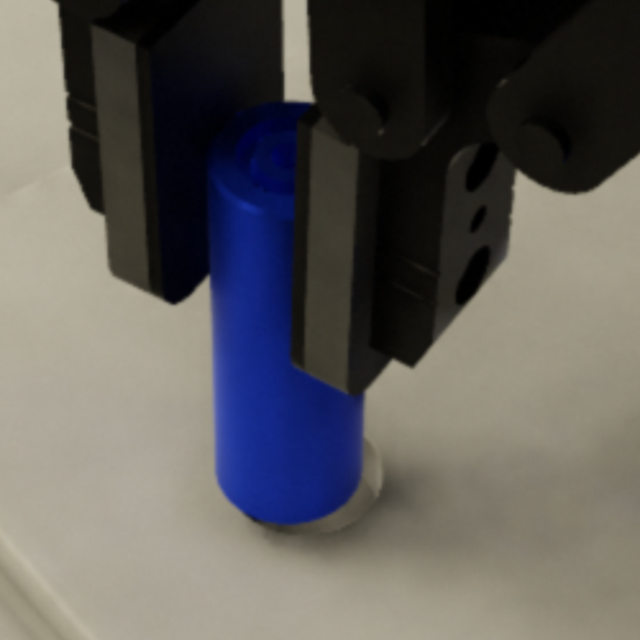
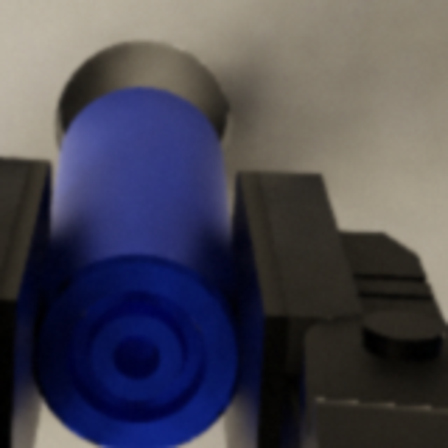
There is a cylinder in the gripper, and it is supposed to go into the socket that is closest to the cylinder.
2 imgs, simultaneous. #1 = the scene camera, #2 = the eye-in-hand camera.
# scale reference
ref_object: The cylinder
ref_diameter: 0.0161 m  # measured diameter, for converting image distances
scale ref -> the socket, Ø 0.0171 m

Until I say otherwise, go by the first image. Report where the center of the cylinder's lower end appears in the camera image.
(288, 468)

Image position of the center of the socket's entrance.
(303, 472)

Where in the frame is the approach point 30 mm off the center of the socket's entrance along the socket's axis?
(308, 289)

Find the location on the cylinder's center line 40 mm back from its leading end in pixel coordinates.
(289, 219)

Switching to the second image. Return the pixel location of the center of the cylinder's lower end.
(141, 165)

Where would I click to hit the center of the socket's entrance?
(143, 126)

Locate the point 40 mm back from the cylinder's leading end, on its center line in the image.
(137, 313)

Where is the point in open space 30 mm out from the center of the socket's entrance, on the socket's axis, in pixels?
(141, 215)

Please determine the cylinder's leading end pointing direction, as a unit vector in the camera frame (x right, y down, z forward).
[0.08, -0.23, 0.97]

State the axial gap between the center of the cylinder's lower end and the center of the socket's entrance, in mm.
3.7 mm

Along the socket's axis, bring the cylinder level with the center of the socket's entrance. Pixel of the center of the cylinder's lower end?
(141, 155)

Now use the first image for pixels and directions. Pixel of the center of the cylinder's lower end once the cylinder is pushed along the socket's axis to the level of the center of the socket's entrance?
(288, 489)

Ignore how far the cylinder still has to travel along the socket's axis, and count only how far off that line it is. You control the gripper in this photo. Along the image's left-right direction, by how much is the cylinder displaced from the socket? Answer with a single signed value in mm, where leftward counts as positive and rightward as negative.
+1.6 mm

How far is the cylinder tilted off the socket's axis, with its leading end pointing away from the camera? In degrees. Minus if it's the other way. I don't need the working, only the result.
1

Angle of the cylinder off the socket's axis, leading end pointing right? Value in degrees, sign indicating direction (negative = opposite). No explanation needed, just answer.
1

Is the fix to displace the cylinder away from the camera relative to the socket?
Yes

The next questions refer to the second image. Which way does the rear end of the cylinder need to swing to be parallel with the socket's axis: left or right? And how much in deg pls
0 deg
